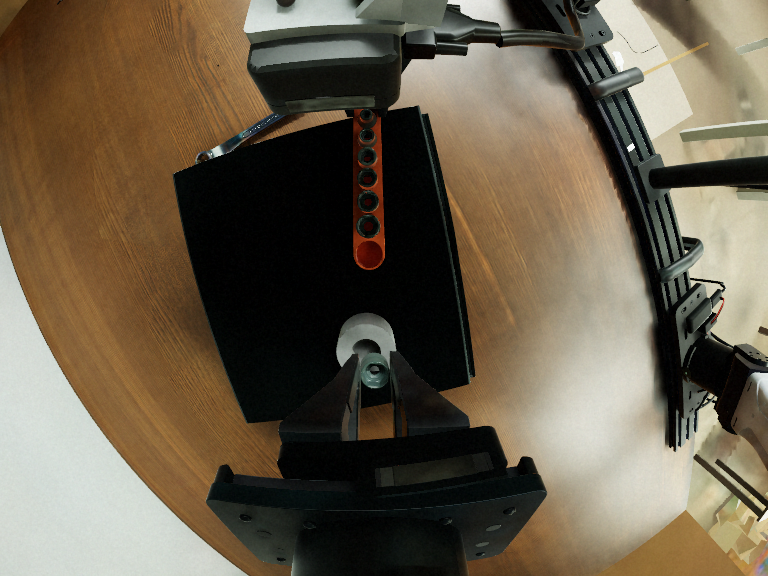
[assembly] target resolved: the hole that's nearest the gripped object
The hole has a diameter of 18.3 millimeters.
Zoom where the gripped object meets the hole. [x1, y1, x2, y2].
[330, 320, 430, 420]
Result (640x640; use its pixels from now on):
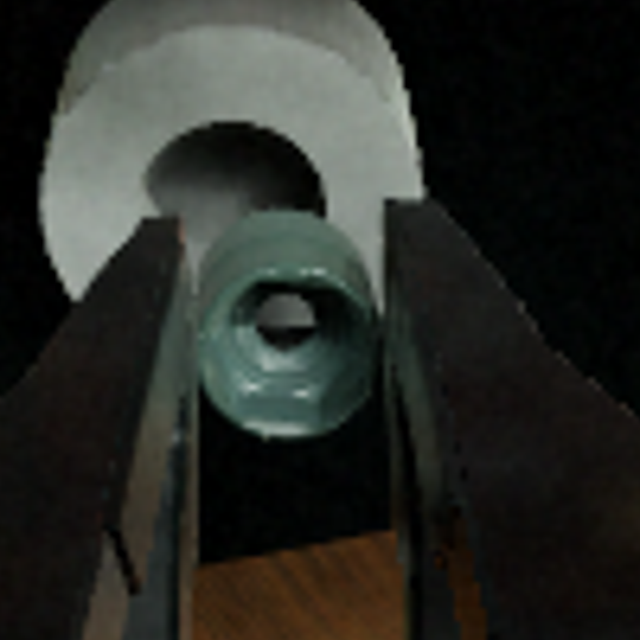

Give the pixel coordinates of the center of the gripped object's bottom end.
x=282, y=293

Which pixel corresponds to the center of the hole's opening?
x=231, y=209

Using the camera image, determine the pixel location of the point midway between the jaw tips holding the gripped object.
x=287, y=277

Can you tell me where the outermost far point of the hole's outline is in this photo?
x=232, y=295

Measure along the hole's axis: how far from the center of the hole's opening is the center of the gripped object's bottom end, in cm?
1.44 cm

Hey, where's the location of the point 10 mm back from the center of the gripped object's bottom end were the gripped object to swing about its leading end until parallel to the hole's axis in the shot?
x=283, y=341

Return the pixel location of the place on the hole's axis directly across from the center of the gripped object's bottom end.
x=230, y=270

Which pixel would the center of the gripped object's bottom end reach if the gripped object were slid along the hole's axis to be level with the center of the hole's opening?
x=279, y=230

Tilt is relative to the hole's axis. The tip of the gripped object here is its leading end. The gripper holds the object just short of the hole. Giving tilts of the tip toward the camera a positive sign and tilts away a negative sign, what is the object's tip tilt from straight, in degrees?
-9.1°

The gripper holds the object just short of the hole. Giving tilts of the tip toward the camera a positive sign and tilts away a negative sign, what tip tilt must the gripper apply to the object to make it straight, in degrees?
+9.1°

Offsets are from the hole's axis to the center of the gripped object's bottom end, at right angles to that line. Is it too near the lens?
No

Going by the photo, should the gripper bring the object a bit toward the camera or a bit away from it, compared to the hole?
A bit toward the camera, 2.3 mm.
